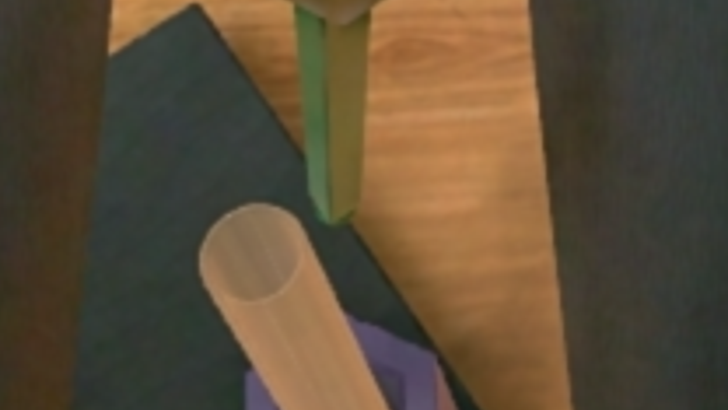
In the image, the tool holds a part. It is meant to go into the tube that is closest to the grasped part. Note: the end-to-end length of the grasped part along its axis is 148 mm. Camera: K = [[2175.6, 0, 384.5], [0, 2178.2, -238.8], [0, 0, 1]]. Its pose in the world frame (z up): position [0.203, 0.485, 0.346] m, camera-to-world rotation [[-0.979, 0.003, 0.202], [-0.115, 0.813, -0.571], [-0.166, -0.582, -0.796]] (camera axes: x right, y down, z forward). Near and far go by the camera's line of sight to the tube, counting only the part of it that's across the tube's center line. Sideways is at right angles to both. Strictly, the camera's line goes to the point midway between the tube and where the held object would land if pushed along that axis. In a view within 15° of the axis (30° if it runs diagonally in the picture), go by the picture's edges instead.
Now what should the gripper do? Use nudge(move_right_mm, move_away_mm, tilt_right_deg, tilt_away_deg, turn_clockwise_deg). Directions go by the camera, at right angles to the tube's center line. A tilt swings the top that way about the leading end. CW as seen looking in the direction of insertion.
nudge(-10.2, 9.5, -3, 19, 0)

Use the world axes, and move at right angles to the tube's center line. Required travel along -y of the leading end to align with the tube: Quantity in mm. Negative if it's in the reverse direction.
2.6

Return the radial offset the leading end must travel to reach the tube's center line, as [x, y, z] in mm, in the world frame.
[13.7, -2.6, 0.0]

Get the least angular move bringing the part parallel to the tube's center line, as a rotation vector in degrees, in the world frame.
[15, 12, 0]
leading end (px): (335,206)
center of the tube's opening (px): (253,255)
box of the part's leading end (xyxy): [315, 185, 356, 227]
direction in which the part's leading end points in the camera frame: [-0.02, 0.35, 0.94]
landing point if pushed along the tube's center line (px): (369,282)
